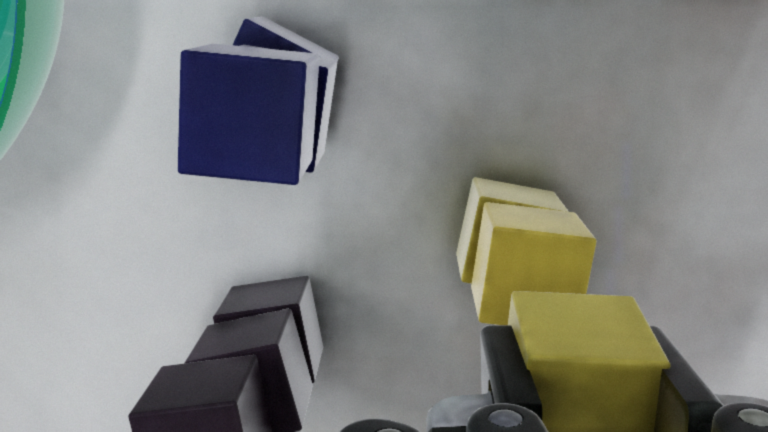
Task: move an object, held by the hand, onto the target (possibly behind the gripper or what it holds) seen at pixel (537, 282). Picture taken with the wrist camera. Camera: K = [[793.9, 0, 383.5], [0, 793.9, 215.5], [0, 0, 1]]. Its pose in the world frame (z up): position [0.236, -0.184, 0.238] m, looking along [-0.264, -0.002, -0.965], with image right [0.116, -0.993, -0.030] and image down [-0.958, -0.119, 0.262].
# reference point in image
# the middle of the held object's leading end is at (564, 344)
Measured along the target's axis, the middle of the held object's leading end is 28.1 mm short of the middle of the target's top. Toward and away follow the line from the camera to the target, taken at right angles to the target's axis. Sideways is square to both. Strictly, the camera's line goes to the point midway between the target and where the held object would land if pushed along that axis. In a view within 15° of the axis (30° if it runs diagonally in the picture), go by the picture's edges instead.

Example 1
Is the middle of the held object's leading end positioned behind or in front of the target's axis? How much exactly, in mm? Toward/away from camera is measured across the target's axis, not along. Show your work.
Leading end at (564, 344), target at (537, 282)
Gap along the axis ≈ 28.1 mm
Pushed straight on, it lands at (543, 297)
Its miss has a component of 16.4 px away from the viewer
Scale that way ≈ 3.78 px/mm
Offset = 16.4 / 3.78 = 4.3 mm
=> Behind, 4.3 mm
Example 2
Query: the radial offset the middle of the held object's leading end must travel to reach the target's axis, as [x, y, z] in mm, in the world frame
[3.7, 2.2, 0.0]
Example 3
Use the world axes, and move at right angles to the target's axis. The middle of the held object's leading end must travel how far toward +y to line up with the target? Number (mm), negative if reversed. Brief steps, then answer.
Move to the right ≈ 0.2 mm, along [0.53, -0.85, 0.00]
Move away from the viewer ≈ -4.3 mm, along [-0.85, -0.53, 0.00]
y: 0.2 × -0.85 + -4.3 × -0.53 = 2.1 mm
=> 2.1
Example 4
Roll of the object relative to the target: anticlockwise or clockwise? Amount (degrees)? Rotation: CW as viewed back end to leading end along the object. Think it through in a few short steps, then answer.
Across its leading end, its midline runs from (504, 341) to (624, 347)
Matched to the target, that would run from (505, 338) to (623, 351)
So it's rolled about 4° anticlockwise
=> Anticlockwise, 4°
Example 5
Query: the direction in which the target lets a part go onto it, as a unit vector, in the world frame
[0.00, 0.00, -1.00]
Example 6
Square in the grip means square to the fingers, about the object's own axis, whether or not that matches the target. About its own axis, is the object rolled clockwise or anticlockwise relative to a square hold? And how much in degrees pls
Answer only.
Clockwise, 3°
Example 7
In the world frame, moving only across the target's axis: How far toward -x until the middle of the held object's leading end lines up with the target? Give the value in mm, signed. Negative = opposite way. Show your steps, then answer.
Move to the right ≈ 0.2 mm, along [0.53, -0.85, 0.00]
Move away from the viewer ≈ -4.3 mm, along [-0.85, -0.53, 0.00]
x: 0.2 × 0.53 + -4.3 × -0.85 = 3.8 mm
=> -3.8
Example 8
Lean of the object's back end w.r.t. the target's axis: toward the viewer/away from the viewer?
Away
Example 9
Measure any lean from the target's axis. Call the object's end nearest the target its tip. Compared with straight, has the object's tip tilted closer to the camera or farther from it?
Closer to the camera.
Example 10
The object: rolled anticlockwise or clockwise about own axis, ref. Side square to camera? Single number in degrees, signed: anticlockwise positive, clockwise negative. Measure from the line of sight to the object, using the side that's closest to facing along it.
-23
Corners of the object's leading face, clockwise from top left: (511, 289), (634, 294), (615, 397), (499, 391)
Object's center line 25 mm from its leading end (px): (590, 417)
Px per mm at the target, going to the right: 4.1
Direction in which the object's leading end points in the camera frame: [0.02, -0.39, 0.92]
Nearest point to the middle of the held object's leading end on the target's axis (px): (557, 327)
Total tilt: 8°
